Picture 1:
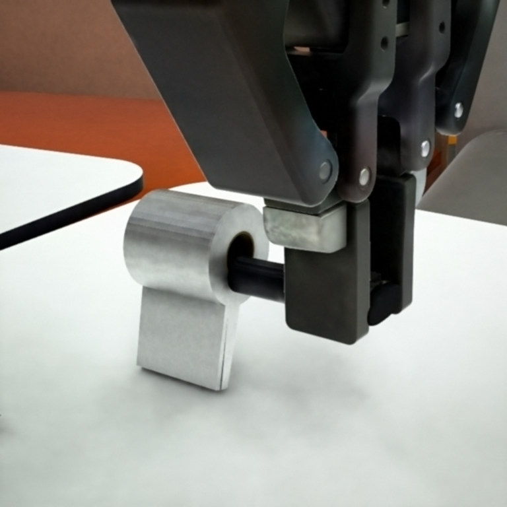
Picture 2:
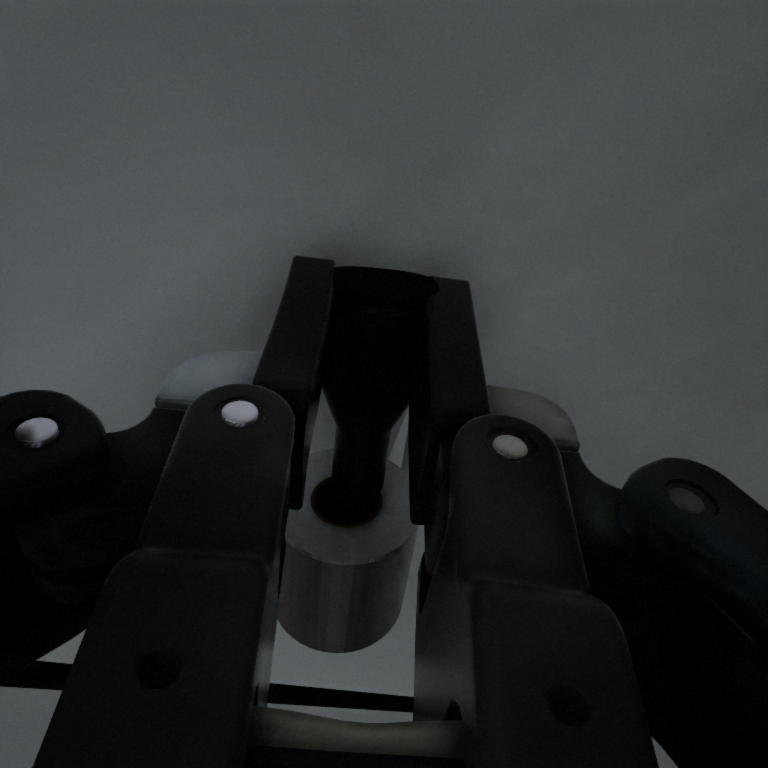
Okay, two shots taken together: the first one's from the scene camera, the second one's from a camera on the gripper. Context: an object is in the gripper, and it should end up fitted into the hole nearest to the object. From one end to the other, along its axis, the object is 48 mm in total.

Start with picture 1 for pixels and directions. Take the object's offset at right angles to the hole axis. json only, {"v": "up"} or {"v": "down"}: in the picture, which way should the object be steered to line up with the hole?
{"v": "up"}

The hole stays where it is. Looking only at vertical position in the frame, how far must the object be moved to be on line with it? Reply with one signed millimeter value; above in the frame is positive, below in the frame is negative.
+5.2 mm
